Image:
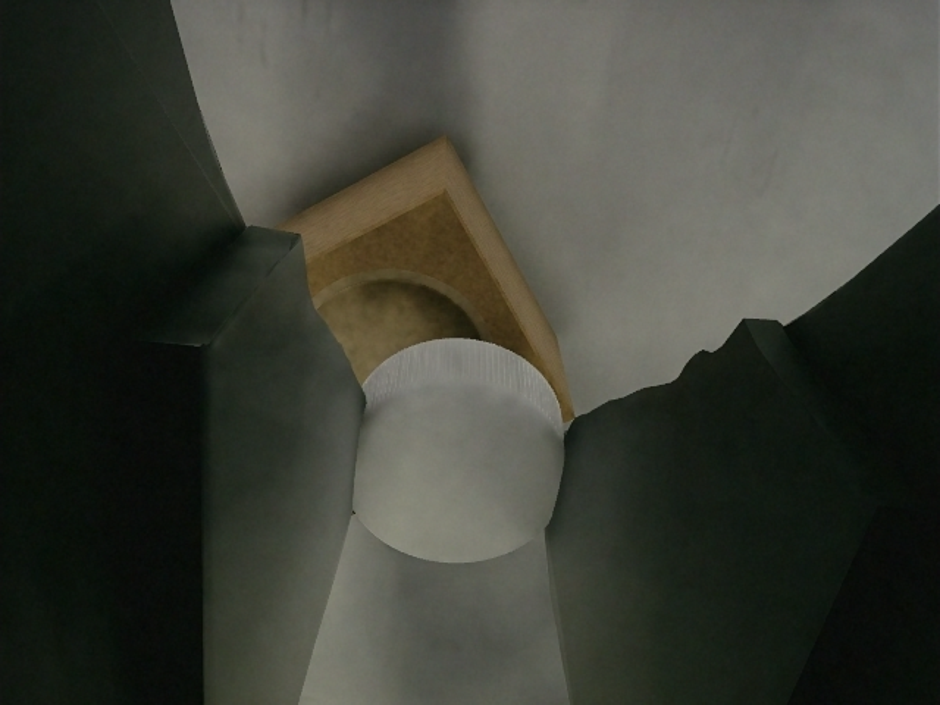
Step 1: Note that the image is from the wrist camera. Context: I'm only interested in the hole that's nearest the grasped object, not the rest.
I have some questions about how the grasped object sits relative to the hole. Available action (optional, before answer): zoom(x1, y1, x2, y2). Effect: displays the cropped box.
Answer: zoom(250, 80, 760, 590)
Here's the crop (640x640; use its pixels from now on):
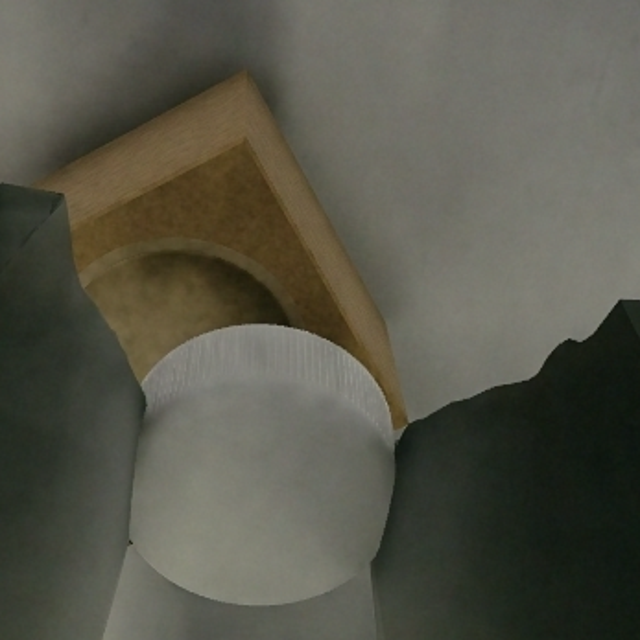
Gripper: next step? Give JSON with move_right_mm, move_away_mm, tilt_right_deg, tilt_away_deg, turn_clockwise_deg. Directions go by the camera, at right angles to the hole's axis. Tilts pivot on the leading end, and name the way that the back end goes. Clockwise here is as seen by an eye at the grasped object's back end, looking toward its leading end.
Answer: {"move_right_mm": -9.8, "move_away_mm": 2.3, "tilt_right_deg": 1, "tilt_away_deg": 0, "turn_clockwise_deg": 0}
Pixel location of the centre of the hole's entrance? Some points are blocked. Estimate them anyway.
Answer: [179, 356]
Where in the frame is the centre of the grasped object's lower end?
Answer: [259, 438]
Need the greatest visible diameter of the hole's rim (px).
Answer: 234 px
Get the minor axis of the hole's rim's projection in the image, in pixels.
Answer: 198 px
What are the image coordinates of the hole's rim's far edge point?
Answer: [175, 450]
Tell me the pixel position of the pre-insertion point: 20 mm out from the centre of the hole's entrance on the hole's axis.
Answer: [167, 451]
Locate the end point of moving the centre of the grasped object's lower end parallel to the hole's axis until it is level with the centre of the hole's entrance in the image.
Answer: [259, 344]
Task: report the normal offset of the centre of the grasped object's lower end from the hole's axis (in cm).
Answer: 1.01 cm
